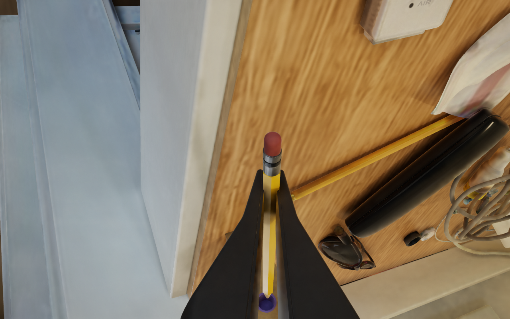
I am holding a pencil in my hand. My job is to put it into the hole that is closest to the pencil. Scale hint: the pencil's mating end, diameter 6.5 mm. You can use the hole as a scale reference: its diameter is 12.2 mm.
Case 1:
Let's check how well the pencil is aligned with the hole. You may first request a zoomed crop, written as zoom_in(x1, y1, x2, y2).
zoom_in(220, 219, 320, 319)
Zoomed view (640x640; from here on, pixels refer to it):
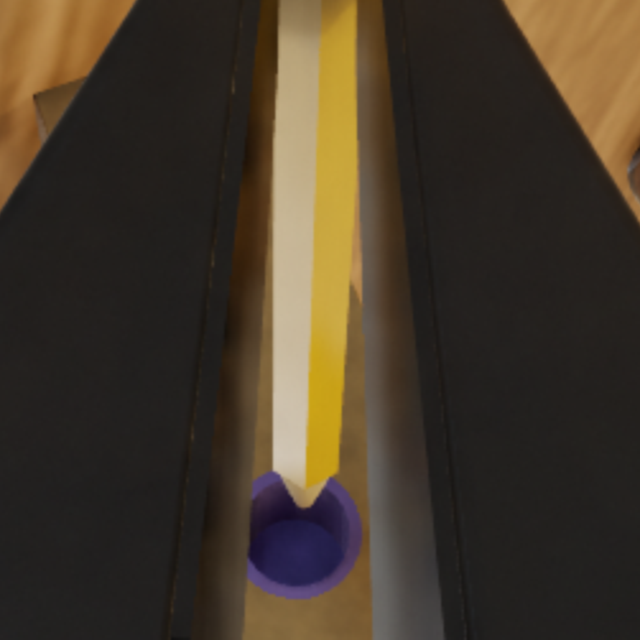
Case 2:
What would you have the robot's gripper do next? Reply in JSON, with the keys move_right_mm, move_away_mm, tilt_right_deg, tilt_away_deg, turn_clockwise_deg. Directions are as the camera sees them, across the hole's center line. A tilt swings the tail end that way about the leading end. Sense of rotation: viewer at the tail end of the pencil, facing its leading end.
{"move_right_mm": -0.8, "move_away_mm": 2.4, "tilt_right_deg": 0, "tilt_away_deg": 2, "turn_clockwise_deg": 0}
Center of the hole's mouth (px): (295, 531)
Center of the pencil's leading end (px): (304, 498)
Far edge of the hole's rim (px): (297, 478)
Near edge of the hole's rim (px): (294, 586)
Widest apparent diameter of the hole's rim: 109 px
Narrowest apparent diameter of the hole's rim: 107 px
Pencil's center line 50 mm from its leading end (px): (310, 327)
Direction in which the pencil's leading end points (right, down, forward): [0.01, 0.58, 0.81]
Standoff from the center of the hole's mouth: 18.0 mm
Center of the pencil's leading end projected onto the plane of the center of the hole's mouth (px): (302, 552)
